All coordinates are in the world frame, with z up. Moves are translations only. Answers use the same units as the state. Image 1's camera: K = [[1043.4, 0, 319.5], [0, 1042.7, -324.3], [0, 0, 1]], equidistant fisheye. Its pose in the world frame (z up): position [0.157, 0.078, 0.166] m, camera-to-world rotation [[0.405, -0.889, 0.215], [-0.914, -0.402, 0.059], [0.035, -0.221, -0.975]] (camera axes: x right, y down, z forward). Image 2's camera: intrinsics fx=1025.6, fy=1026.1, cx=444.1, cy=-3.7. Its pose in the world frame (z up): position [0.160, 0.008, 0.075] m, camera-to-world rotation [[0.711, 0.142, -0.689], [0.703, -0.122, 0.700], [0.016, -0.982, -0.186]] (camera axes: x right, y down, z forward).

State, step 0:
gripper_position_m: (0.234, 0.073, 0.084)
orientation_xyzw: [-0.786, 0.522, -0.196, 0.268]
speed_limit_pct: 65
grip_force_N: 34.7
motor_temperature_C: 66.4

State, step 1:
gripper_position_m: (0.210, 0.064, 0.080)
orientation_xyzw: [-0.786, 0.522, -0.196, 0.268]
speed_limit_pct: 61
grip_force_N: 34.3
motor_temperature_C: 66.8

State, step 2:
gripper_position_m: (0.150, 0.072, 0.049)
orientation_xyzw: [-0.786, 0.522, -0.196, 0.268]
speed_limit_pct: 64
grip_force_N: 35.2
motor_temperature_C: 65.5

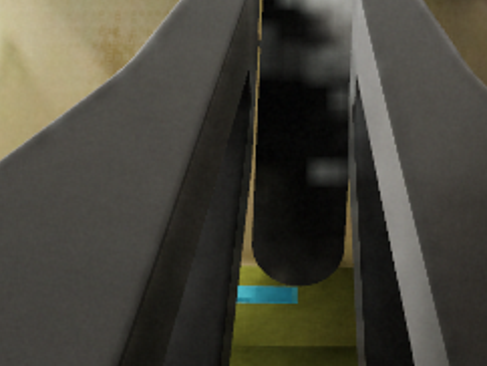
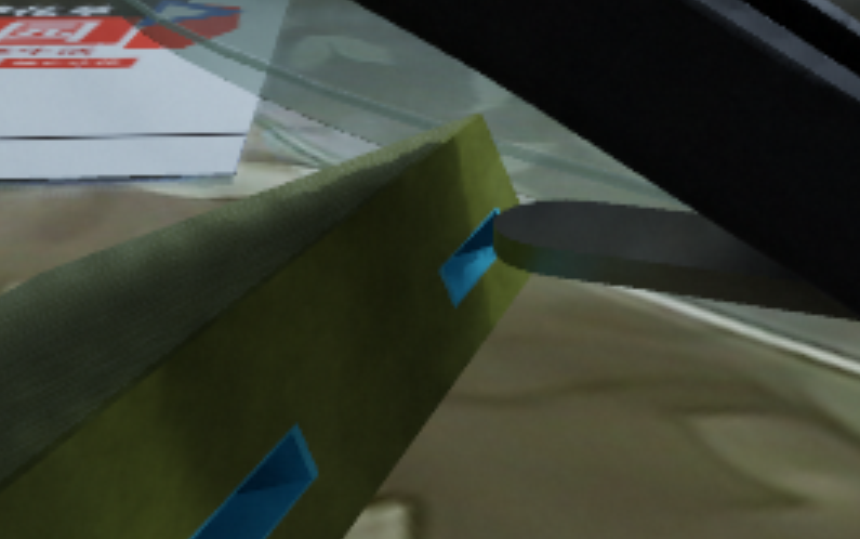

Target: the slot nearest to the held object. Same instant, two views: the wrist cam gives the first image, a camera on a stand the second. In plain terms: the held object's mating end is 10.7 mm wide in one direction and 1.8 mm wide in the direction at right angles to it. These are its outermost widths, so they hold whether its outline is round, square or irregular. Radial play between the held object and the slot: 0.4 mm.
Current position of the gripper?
(0.150, 0.072, 0.049)
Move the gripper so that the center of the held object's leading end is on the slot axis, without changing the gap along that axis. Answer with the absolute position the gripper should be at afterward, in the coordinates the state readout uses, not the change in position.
(0.149, 0.078, 0.046)
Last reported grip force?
35.2 N
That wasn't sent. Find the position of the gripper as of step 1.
(0.210, 0.064, 0.080)
